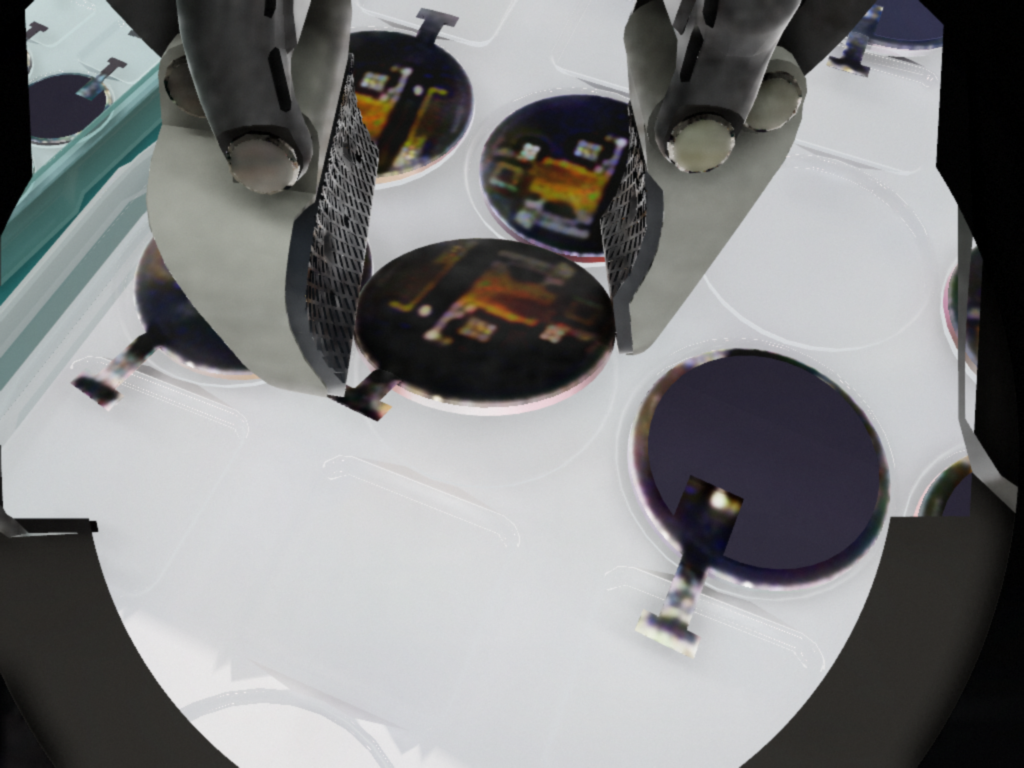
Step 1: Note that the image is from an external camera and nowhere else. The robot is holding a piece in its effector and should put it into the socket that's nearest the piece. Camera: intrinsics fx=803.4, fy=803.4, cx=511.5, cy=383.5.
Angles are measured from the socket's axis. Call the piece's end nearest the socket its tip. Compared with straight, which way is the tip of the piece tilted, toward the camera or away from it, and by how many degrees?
Toward the camera, 18°
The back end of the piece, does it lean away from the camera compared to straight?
Yes
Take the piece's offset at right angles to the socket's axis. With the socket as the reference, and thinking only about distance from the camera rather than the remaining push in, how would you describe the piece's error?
Further from the camera than the target
